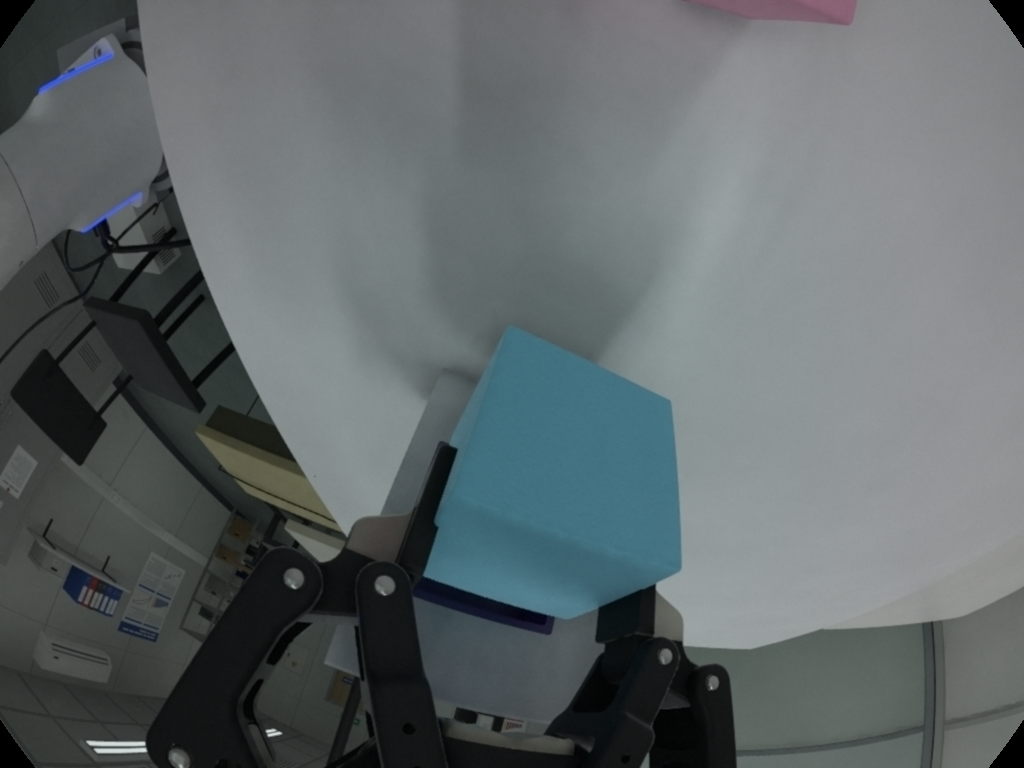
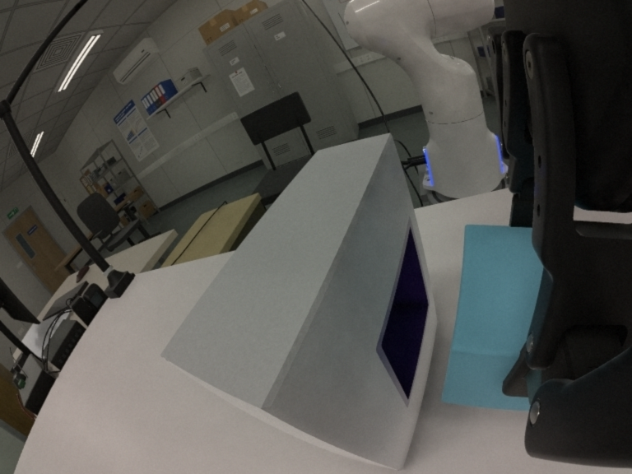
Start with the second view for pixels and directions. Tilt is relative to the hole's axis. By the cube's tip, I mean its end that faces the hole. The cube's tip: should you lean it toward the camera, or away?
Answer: away
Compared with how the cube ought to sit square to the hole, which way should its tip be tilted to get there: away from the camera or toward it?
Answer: Away from the camera
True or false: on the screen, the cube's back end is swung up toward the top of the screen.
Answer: False
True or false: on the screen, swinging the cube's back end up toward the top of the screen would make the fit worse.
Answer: False
